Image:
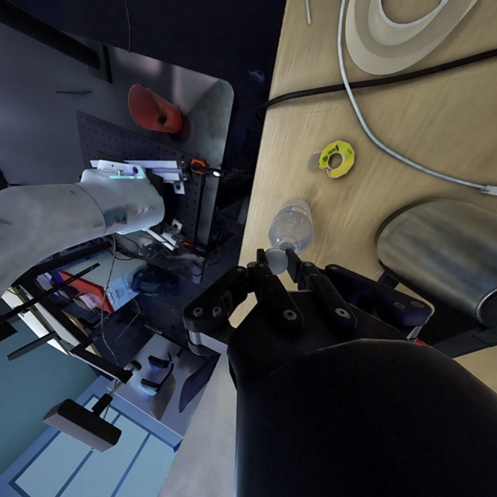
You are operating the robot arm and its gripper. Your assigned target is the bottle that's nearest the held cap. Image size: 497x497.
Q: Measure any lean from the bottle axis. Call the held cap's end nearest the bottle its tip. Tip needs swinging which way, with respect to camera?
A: Toward the camera.
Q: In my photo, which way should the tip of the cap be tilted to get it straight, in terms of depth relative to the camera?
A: Toward the camera
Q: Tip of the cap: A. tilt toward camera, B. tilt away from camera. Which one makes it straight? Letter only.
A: A
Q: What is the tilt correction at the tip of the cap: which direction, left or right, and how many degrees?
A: Right, 16°
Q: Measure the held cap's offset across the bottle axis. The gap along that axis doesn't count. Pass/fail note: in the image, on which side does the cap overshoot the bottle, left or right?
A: Left
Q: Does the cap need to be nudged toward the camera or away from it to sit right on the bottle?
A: Toward it
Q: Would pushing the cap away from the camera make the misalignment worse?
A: Yes
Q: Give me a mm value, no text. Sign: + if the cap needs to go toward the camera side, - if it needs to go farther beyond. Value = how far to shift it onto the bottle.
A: 9
